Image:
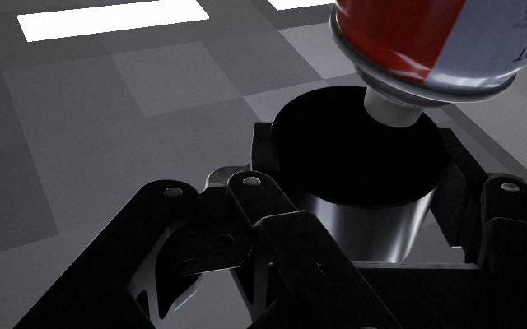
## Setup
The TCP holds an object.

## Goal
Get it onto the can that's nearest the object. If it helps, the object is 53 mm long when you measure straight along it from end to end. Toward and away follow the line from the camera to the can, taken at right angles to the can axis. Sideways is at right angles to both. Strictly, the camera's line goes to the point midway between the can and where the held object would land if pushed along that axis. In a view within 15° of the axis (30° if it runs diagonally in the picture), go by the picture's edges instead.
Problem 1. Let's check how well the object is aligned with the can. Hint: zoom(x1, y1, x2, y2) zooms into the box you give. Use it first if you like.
zoom(180, 0, 500, 320)
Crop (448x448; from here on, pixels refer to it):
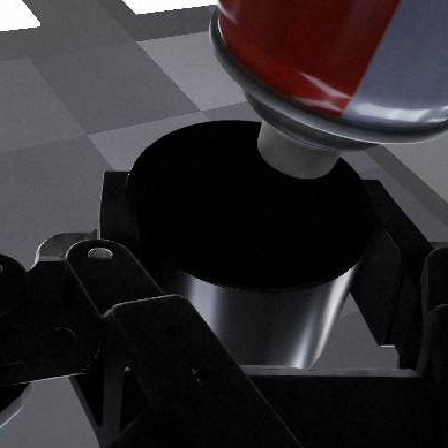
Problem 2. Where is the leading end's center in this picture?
x=249, y=195
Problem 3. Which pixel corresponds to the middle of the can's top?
x=294, y=155
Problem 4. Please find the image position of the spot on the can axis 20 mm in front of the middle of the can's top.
x=264, y=220
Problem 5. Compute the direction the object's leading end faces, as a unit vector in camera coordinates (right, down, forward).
[0.03, -0.69, -0.72]
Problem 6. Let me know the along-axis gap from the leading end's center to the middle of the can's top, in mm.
7
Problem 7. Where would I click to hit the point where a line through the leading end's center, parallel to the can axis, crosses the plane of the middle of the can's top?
x=260, y=169
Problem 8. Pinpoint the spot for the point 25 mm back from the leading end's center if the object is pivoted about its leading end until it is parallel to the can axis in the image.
x=217, y=271
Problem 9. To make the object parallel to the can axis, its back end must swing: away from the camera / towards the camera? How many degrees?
4° towards
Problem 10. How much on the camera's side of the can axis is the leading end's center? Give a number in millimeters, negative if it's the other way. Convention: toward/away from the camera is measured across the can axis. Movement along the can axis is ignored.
+9
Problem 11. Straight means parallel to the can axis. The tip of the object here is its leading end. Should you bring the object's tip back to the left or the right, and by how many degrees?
The right, 7°
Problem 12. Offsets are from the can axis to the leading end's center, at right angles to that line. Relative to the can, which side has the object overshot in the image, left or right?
Left
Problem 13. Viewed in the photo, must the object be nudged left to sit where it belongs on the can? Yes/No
No
